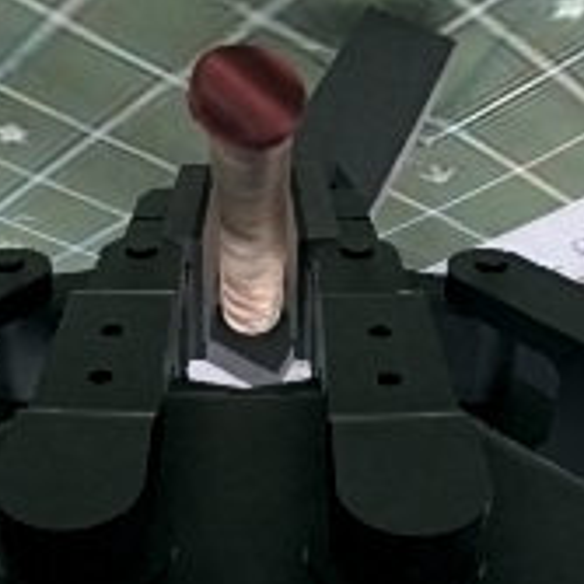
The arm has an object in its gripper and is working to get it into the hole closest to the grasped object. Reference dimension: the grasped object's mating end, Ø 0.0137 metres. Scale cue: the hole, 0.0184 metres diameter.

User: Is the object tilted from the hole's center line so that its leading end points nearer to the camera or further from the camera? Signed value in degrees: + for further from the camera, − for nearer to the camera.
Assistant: -3
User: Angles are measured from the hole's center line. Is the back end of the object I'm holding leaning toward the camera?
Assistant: No.
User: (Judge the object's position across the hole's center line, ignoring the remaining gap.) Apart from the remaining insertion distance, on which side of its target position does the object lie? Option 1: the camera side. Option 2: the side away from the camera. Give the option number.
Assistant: 1
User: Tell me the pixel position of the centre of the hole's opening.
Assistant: (251, 301)
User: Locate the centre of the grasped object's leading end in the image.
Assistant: (251, 309)
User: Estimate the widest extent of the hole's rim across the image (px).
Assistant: 75
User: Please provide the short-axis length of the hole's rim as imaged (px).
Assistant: 68
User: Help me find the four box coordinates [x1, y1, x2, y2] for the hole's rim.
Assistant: [214, 268, 288, 335]
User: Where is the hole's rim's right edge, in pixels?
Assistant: (289, 302)
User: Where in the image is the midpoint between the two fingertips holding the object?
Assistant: (251, 225)
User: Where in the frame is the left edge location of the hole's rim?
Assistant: (213, 299)
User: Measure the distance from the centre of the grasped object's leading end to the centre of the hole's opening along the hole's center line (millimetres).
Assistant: 8.4
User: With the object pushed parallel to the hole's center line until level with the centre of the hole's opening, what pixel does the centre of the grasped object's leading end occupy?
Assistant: (251, 321)
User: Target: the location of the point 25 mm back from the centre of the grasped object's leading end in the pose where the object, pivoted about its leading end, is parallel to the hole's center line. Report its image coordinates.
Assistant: (254, 265)
